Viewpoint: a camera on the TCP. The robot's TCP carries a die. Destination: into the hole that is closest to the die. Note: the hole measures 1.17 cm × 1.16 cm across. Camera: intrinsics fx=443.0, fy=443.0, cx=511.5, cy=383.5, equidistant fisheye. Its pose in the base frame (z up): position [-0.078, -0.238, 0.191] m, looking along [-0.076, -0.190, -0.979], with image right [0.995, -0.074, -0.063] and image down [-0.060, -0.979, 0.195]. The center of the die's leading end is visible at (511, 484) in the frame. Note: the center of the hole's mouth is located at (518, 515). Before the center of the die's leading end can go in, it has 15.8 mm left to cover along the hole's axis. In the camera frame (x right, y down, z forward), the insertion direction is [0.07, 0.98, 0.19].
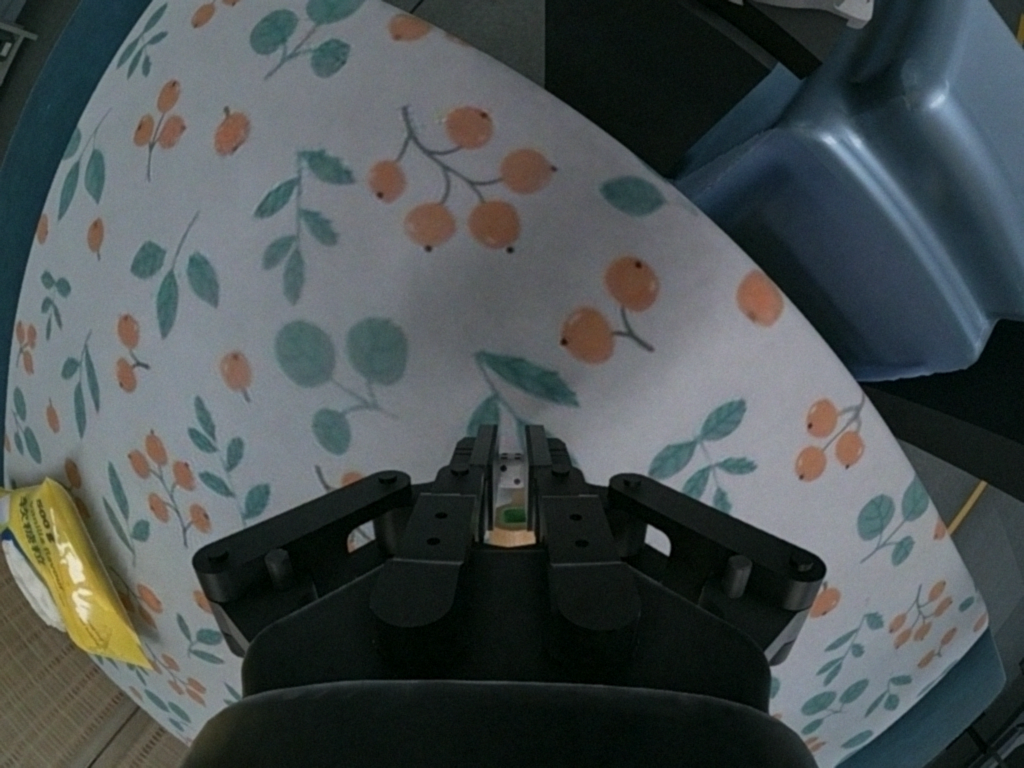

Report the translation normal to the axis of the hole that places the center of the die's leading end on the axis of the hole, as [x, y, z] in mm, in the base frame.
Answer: [1.3, 0.0, -4.8]
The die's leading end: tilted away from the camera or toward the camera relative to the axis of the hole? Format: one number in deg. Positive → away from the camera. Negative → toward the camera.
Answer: -3.3
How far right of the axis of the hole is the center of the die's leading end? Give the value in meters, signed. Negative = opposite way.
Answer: -0.0018
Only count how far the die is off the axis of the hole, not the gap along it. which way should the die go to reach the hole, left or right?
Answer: right
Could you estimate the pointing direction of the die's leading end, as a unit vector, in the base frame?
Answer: [-0.08, -0.99, 0.06]
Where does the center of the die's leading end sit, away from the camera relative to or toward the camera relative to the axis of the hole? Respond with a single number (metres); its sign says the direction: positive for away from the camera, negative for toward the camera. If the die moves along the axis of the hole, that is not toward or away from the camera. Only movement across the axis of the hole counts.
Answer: -0.0047
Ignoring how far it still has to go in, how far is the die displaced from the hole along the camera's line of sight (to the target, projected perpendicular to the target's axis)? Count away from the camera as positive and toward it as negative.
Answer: -4.7 mm
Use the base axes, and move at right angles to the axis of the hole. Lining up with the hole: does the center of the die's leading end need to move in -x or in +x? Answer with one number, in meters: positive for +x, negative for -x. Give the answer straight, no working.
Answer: 0.0013
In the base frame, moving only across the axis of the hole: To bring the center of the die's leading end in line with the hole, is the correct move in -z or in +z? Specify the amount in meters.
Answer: -z, 0.0048 m
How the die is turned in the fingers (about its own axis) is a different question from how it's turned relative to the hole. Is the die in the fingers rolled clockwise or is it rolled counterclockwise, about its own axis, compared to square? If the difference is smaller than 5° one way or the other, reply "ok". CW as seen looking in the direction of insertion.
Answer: ok
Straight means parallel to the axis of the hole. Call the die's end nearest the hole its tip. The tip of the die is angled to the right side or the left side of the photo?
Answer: It is angled to the left side.
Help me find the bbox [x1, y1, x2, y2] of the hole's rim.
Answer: [502, 508, 533, 523]
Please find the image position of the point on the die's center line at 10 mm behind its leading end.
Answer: (511, 458)
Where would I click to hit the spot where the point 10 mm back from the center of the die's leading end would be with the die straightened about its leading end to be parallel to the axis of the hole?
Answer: (508, 459)
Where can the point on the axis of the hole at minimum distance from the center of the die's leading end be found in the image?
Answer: (515, 478)
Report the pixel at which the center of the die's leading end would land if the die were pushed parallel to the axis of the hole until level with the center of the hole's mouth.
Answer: (514, 521)
